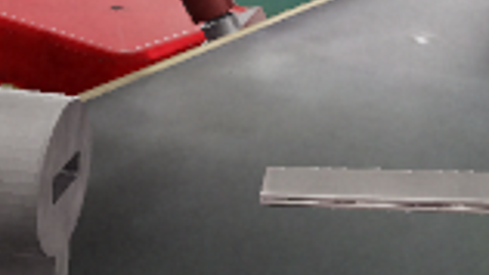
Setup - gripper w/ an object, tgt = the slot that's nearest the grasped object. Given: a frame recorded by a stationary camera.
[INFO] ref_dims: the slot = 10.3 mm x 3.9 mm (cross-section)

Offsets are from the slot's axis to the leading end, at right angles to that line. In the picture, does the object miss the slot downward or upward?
It misses upward in the picture.
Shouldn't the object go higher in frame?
No
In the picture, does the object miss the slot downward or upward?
It misses upward in the picture.
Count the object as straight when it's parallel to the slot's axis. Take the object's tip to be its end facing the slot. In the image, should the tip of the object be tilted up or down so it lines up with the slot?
up
